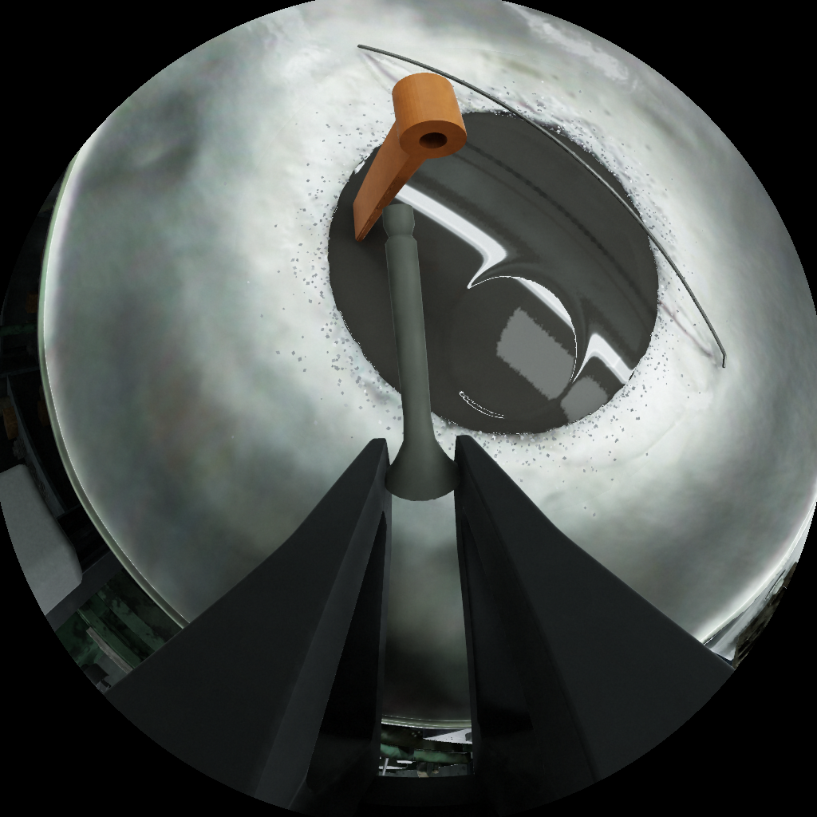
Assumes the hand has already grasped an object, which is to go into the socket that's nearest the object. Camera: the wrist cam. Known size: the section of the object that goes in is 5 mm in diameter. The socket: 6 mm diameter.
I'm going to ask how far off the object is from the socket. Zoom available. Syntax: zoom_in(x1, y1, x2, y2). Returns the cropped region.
zoom_in(160, 20, 640, 500)
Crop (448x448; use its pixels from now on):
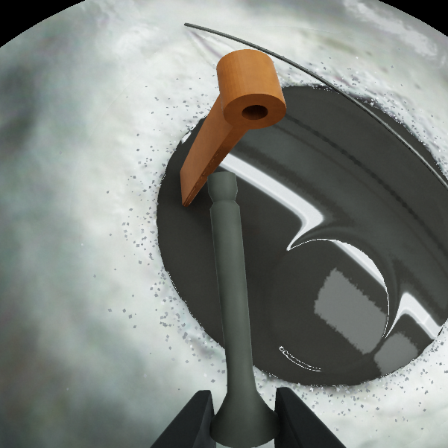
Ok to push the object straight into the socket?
No. Swing the object's back end 10.0° towards the camera, pivoting on its leading end. Shift the object 8.2 mm right and 9.9 mm away from the camera. Then guide it straight in.
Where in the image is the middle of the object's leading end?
(221, 175)
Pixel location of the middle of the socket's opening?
(254, 112)
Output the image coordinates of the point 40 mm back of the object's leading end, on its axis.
(241, 388)
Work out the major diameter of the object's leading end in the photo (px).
29 px
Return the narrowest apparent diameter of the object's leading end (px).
8 px
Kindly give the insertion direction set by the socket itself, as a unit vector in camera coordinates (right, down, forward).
[-0.10, -0.97, -0.21]
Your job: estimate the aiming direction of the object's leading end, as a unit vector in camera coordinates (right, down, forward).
[-0.09, -0.92, -0.38]
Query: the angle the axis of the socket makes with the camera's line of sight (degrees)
50.0°
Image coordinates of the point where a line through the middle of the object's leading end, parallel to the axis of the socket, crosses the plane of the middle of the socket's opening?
(211, 90)
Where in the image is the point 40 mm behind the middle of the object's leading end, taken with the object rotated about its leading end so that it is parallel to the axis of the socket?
(245, 404)
